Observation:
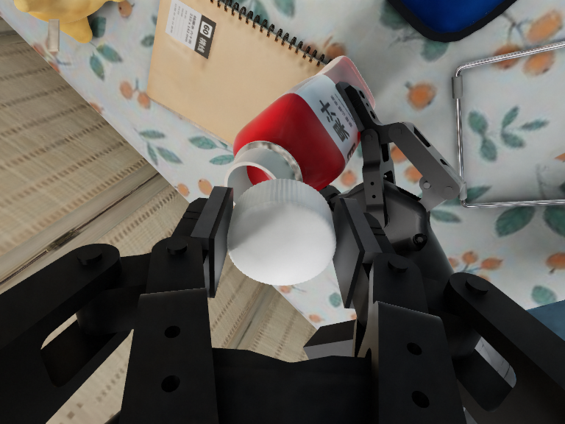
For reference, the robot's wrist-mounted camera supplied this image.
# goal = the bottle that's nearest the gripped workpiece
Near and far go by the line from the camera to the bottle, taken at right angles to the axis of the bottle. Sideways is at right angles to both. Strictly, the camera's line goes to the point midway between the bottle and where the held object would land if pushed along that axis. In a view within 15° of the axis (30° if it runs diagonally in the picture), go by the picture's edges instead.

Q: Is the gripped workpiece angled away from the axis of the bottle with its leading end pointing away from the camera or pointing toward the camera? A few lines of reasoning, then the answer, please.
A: Leading end at (281, 222)
10 mm back along its center line: (281, 237)
If it were straight, that would be at (272, 236)
The difference has a component of 3.7 px toward the camera
At about 1.86 px/mm, that's 3.7 / 1.86 = 2.0 mm
Its back end leans asin(2.0 / 10) = 12° that way, so its leading end points away from the camera
Answer: away

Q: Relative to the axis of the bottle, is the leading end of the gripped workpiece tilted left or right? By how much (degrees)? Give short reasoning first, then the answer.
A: Leading end at (281, 222)
10 mm back along its center line: (281, 237)
If it were straight, that would be at (272, 236)
The difference has a component of 7.6 px right
At about 2.6 px/mm, that's 7.6 / 2.6 = 2.9 mm
Its back end leans asin(2.9 / 10) = 17° that way, so its leading end points left
Answer: left, 17°

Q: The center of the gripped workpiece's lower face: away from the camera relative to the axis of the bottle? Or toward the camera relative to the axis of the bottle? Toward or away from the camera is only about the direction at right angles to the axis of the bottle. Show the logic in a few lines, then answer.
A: Leading end at (281, 222), bottle at (252, 192)
Gap along the axis ≈ 24.1 mm
Pushed straight on, it lands at (300, 193)
Its miss has a component of 28.6 px toward the camera
Scale that way ≈ 1.62 px/mm
Offset = 28.6 / 1.62 = 17.7 mm
Answer: toward

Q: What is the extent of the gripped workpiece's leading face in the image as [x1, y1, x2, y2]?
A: [231, 178, 331, 259]

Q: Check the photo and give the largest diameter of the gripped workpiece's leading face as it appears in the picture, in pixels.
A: 100 px

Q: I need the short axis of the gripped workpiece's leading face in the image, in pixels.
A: 81 px

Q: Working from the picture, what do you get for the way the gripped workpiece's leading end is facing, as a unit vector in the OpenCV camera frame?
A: [0.01, -0.57, 0.82]

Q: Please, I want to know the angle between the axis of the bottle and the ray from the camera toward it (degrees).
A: 41°

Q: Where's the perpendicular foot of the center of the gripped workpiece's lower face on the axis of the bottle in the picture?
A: (229, 219)
